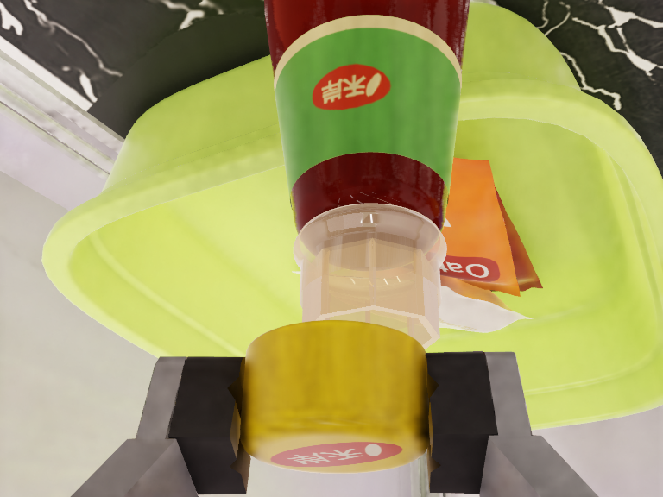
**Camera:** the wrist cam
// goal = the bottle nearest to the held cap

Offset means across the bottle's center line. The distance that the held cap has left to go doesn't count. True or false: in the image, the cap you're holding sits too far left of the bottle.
True
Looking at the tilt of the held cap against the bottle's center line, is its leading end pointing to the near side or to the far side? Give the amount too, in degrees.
Near side, 1°
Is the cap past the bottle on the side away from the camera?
No
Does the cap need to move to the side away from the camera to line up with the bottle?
Yes
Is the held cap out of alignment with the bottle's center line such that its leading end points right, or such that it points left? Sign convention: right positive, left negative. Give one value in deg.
0
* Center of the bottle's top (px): (371, 337)
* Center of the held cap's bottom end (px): (336, 356)
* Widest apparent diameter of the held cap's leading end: 180 px
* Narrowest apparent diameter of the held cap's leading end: 68 px
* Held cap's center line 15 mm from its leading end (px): (335, 442)
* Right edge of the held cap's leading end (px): (426, 356)
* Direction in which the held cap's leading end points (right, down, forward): [0.01, -0.86, 0.50]
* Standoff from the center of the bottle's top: 6.9 mm
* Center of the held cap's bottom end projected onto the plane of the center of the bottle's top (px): (336, 320)
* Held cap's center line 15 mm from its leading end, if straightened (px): (334, 442)
